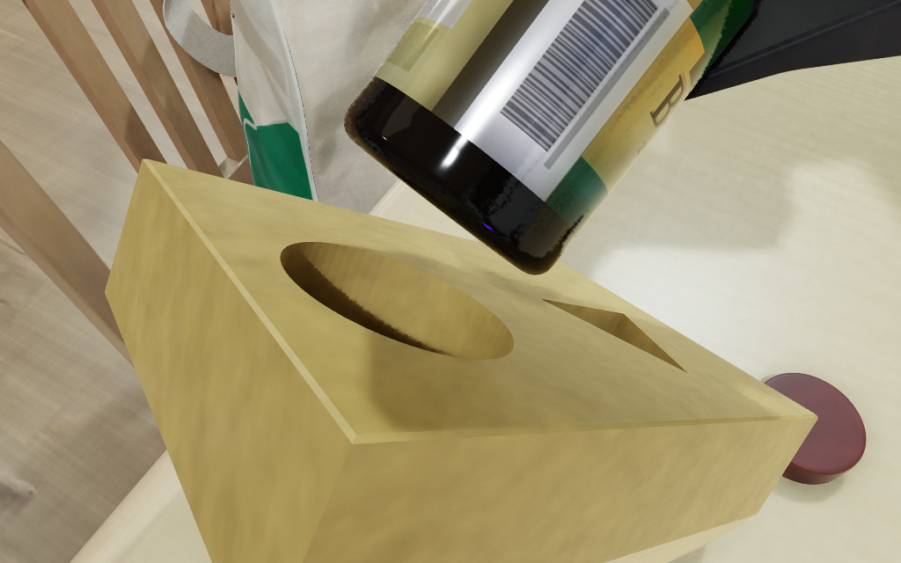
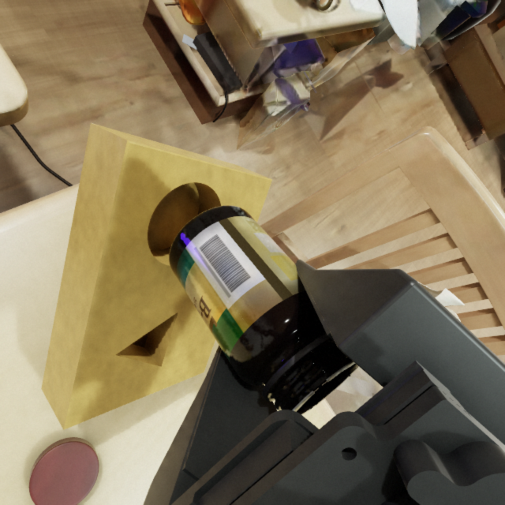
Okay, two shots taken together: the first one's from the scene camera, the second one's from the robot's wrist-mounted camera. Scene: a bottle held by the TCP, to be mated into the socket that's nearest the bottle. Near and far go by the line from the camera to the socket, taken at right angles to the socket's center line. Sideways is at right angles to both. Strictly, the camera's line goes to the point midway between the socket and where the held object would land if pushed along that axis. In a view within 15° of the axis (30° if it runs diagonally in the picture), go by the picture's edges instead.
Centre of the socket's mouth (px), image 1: (401, 294)
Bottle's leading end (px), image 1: (438, 206)
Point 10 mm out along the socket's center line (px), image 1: (420, 248)
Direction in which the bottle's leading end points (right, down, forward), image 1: [-0.61, 0.79, 0.10]
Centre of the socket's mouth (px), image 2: (187, 226)
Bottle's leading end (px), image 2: (210, 240)
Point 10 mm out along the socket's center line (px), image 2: (199, 233)
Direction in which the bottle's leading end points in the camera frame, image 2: [-0.55, -0.65, 0.52]
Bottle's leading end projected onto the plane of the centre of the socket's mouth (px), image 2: (187, 226)
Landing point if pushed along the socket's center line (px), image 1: (402, 294)
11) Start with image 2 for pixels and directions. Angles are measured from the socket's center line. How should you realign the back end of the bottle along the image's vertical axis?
Tilt it up
